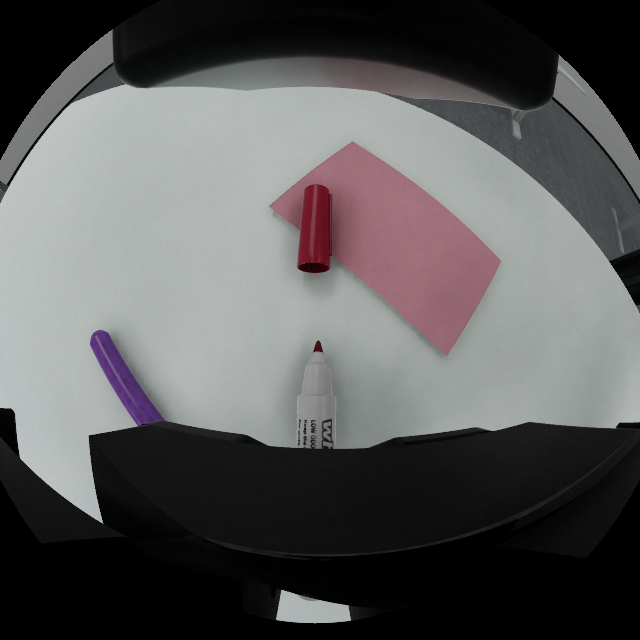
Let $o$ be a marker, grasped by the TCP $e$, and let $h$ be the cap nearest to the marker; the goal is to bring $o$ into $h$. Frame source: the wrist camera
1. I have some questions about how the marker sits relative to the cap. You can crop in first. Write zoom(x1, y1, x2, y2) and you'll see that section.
zoom(230, 240, 410, 420)
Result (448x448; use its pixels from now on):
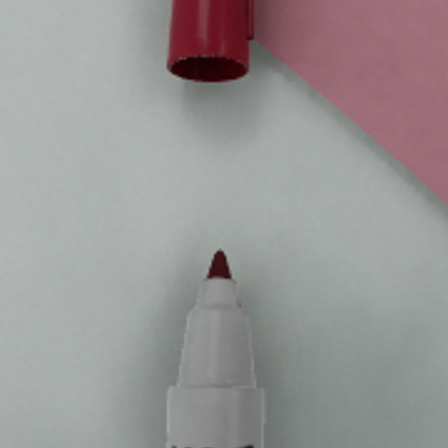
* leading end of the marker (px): (220, 248)
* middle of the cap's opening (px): (208, 69)
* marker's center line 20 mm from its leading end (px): (217, 359)
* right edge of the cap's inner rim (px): (245, 70)
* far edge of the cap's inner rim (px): (208, 81)
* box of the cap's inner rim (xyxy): [171, 56, 244, 81]
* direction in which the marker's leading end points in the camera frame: [0.02, -0.93, 0.36]
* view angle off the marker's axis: 74°
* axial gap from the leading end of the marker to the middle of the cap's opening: 33 mm
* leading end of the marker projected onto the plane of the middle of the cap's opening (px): (224, 73)
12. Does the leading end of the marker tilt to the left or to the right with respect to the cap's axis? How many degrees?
0°
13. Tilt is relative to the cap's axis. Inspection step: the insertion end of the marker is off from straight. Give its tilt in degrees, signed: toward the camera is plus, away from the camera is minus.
-13°
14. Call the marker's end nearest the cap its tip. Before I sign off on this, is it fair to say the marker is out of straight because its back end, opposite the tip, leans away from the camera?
No
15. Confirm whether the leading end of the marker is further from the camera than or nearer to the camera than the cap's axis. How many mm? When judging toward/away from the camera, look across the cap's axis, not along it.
further, 2 mm
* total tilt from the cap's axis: 13°
